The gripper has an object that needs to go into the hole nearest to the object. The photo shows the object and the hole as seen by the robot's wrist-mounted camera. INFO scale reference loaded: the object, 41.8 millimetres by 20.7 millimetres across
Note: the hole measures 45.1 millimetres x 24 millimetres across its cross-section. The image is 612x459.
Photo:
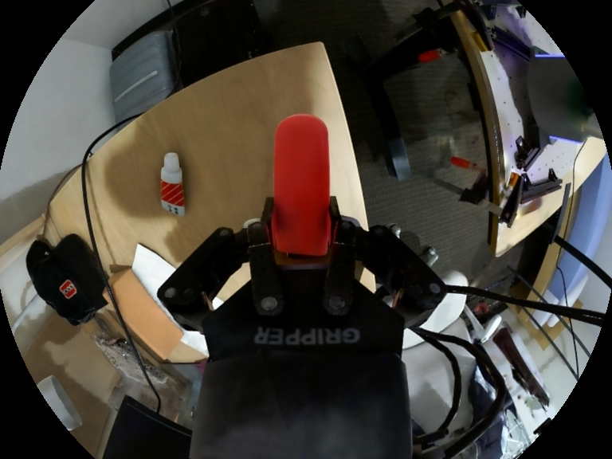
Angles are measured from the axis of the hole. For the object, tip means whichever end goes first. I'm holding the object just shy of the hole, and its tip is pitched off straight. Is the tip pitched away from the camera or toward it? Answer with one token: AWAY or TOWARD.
TOWARD

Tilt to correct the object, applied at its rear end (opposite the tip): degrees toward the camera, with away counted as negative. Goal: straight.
4°

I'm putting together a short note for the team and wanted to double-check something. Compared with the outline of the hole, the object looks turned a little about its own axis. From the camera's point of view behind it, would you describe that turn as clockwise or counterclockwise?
Clockwise

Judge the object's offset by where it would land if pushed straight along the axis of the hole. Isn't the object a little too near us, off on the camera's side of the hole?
Yes

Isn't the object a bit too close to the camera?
Yes

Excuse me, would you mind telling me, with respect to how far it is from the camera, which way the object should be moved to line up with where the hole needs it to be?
Farther from the camera

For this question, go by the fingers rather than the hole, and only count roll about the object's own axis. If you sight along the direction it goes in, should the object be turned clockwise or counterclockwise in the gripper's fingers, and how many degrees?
Counterclockwise, 9 degrees

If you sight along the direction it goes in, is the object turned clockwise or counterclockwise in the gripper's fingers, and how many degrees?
Clockwise, 9 degrees

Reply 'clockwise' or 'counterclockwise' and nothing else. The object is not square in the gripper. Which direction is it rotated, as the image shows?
clockwise

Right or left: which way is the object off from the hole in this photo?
It's off to the left.

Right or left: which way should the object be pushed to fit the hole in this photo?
It should be pushed to the right.

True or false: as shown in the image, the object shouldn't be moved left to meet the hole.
True
